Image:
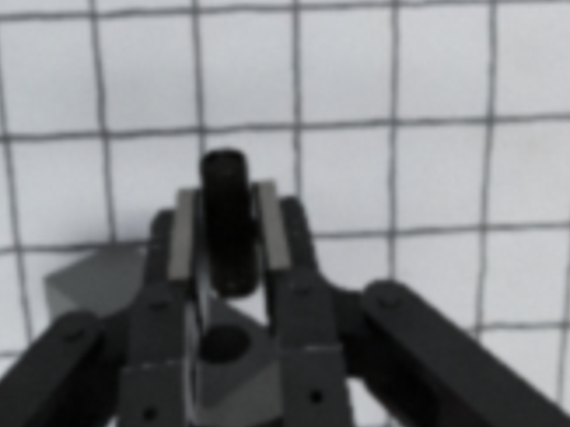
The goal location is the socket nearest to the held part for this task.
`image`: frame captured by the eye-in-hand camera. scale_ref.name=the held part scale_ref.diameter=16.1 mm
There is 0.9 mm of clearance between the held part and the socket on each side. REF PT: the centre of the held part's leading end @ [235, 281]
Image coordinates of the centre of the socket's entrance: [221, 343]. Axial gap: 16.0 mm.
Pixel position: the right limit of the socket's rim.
[250, 339]

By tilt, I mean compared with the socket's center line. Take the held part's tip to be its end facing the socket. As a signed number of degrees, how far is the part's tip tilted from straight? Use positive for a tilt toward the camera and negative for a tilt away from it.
-10°

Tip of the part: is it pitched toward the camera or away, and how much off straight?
Away, 10°

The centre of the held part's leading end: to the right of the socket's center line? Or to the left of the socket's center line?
right

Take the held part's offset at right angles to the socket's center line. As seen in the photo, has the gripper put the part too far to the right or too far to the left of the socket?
It has put it too far to the right.

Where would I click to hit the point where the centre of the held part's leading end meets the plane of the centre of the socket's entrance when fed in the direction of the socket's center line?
[240, 327]

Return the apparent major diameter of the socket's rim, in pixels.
59 px

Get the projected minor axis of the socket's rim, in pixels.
39 px

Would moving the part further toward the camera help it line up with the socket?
Yes
